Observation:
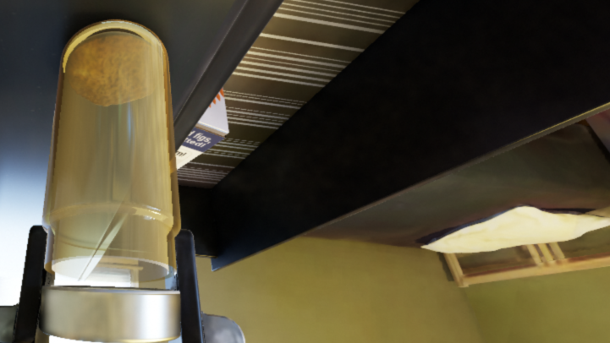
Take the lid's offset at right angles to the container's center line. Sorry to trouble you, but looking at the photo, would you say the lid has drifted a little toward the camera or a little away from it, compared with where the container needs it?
away
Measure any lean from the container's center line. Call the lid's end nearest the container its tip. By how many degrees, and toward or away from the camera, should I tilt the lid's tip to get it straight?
10 degrees, away from the camera.
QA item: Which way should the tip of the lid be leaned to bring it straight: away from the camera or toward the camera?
The tip should be leaned 10° away from the camera.
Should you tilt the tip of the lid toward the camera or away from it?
away
